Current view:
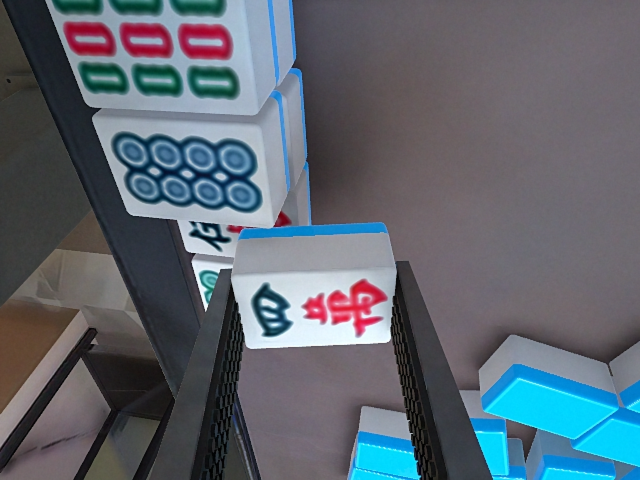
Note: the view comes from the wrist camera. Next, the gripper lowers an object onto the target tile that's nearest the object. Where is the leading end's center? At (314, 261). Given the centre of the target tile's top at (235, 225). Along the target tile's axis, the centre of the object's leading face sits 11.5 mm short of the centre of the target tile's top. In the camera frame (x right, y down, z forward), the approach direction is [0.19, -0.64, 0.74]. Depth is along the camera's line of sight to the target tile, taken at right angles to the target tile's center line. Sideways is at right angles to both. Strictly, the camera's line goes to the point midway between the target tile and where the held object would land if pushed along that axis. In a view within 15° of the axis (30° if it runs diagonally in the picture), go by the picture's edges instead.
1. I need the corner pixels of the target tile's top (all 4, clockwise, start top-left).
(163, 181), (296, 193), (301, 267), (185, 253)
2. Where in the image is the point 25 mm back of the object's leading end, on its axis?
(316, 311)
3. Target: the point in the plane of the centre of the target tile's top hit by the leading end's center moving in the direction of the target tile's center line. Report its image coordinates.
(320, 241)
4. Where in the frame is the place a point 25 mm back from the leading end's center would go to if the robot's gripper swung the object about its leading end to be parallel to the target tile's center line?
(299, 312)
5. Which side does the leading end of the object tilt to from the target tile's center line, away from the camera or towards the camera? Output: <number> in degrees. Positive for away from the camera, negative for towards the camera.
6
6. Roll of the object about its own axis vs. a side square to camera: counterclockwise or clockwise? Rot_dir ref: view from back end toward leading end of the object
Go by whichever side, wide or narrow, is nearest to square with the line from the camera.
Counterclockwise
